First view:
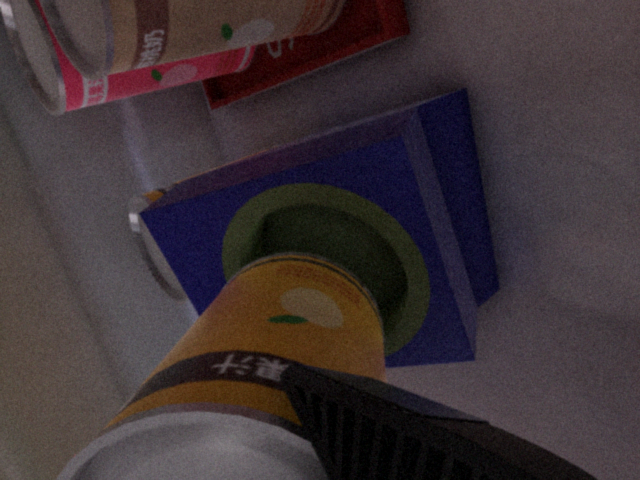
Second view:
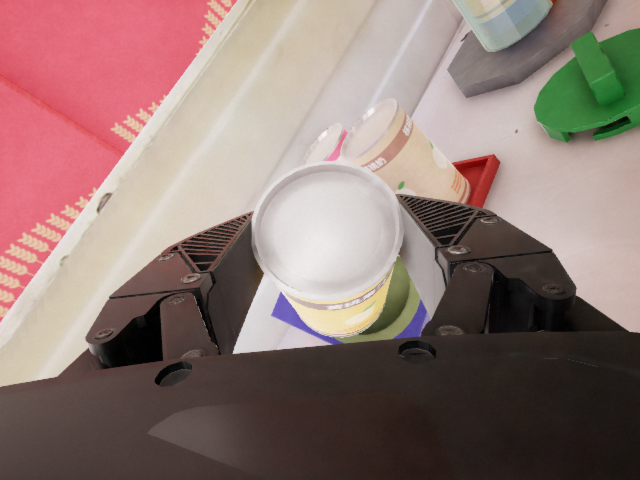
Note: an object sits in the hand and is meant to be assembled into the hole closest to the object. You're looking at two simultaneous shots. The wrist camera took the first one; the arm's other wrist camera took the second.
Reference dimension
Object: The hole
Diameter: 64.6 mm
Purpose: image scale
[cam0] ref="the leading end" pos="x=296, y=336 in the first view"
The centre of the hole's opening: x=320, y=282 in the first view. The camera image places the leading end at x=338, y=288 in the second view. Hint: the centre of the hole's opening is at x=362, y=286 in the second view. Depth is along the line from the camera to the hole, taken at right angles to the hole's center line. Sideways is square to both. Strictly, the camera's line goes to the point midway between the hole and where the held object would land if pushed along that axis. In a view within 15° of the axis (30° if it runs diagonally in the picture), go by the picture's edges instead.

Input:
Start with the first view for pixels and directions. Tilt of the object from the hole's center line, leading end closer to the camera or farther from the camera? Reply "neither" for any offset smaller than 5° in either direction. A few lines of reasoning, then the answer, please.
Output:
If it were straight, the object would be seen about 46° from end-on
It's seen about 26° from end-on
Its rear end leans 46 - 26 = 20° closer to the camera, so its leading end points farther from the camera
=> Farther

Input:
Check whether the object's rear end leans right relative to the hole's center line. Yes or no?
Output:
Yes

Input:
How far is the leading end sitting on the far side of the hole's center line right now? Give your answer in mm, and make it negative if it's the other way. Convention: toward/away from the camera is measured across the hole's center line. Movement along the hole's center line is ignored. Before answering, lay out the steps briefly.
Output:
The first view: leading end at x=296, y=336, hole at x=320, y=282
The second view: leading end at x=338, y=288, hole at x=362, y=286
Let g be the gap along the axis, d the offset away from the first view's camera, and s the offset to the right in the first view
s ≈ 1.1 mm
In the first view it looks 20.4 mm out along the axis: 0.64 g + 0.77 d = 20.4
In the second view it looks 9.0 mm across the axis (down is positive): 0.82 d + 0.57 s = 9.0
Solving: g = 19.6 mm, d = 10.2 mm
=> 10.2
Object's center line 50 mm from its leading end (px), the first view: x=268, y=421
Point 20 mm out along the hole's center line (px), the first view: x=302, y=316
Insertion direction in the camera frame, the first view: [0.29, -0.49, 0.82]
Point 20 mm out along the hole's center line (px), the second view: x=351, y=279
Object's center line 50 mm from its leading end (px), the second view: x=333, y=261
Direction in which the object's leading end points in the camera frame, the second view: [0.11, 0.41, 0.91]
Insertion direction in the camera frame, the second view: [0.45, 0.31, 0.84]
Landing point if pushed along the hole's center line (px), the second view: x=350, y=294
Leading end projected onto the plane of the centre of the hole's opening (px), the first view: x=313, y=302
